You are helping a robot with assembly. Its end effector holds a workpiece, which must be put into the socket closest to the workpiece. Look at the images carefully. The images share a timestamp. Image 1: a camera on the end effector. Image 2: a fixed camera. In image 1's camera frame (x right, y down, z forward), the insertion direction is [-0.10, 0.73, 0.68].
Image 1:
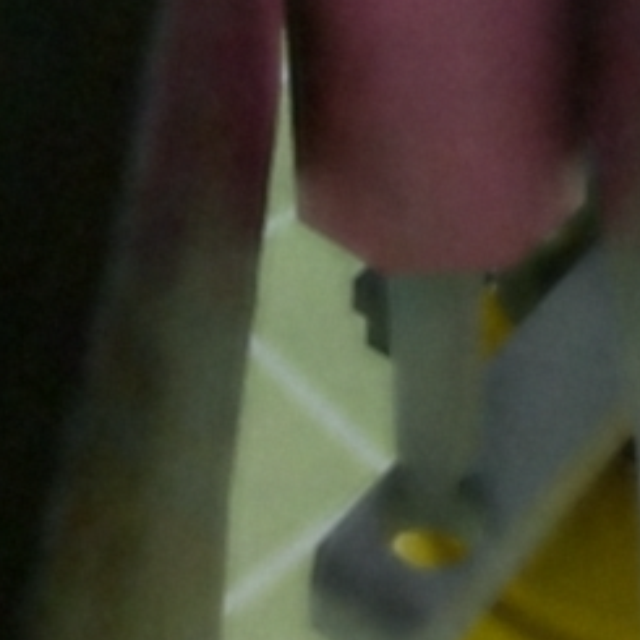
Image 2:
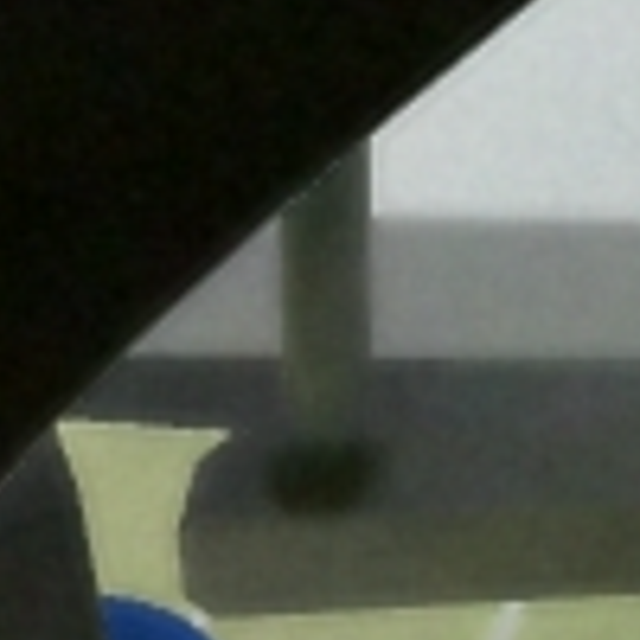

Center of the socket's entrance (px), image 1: [432, 516]
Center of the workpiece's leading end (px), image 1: [435, 488]
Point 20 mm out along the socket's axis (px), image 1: [453, 307]
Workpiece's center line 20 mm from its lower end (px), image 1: [436, 257]
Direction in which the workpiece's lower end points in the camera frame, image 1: [-0.04, 0.77, 0.64]
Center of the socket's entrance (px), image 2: [320, 474]
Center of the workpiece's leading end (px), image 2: [329, 443]
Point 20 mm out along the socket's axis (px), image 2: [305, 189]
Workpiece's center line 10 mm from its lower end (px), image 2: [326, 296]
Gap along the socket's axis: 2.0 mm
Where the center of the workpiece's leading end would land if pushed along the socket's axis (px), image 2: [330, 470]
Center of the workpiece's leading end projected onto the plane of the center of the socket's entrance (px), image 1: [433, 507]
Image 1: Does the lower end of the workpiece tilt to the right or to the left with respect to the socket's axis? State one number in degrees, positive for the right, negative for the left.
+3.5
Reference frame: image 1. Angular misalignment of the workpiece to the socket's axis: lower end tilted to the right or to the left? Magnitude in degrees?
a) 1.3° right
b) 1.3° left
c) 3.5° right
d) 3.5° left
c
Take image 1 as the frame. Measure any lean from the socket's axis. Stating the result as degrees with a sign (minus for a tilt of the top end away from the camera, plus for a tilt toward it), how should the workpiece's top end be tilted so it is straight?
+3.3°
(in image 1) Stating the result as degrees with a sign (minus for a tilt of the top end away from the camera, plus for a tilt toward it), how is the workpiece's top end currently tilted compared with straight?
-3.3°
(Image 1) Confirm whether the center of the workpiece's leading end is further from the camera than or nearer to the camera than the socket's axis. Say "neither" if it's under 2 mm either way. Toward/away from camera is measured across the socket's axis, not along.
neither
